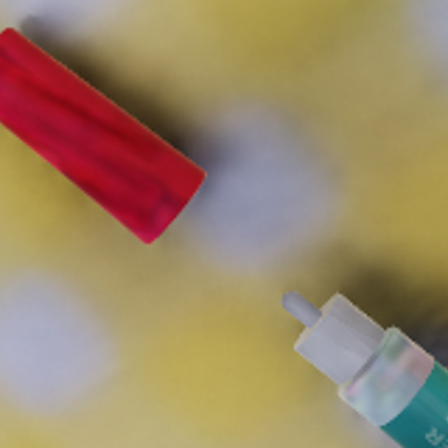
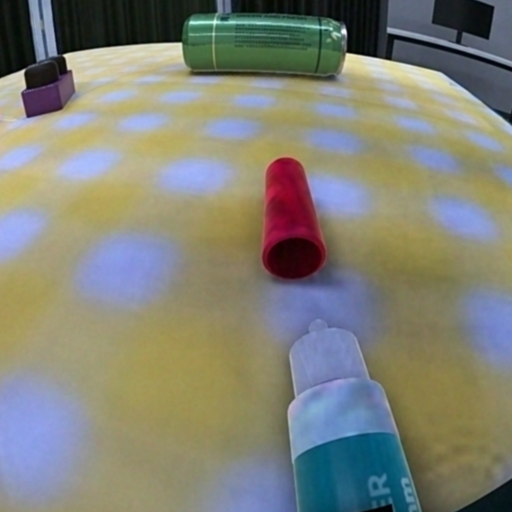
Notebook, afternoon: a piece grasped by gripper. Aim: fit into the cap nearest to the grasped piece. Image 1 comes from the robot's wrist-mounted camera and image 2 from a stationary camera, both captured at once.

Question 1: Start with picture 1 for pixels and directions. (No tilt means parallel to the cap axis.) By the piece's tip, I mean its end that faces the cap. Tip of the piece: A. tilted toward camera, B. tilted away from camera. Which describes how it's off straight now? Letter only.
B
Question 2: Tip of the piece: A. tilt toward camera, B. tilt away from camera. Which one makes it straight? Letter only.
A
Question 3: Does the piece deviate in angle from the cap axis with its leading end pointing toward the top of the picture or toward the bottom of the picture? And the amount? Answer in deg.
0.5 degrees up
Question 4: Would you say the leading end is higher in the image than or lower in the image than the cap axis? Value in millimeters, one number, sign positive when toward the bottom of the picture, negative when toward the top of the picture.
0.1
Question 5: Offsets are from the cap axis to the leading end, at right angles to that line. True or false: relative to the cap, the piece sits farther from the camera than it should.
False
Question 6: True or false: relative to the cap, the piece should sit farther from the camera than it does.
True
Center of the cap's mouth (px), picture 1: [176, 209]
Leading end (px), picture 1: [283, 294]
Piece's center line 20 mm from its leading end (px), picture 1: [372, 366]
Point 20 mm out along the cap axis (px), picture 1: [266, 279]
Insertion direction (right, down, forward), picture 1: [-0.77, -0.60, -0.22]
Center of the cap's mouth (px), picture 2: [294, 258]
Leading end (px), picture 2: [316, 321]
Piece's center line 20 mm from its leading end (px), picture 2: [338, 412]
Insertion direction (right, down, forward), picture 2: [0.01, -0.61, 0.79]
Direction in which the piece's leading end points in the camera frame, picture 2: [-0.05, -0.50, 0.86]
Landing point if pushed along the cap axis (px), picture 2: [305, 244]
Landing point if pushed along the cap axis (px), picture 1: [178, 211]
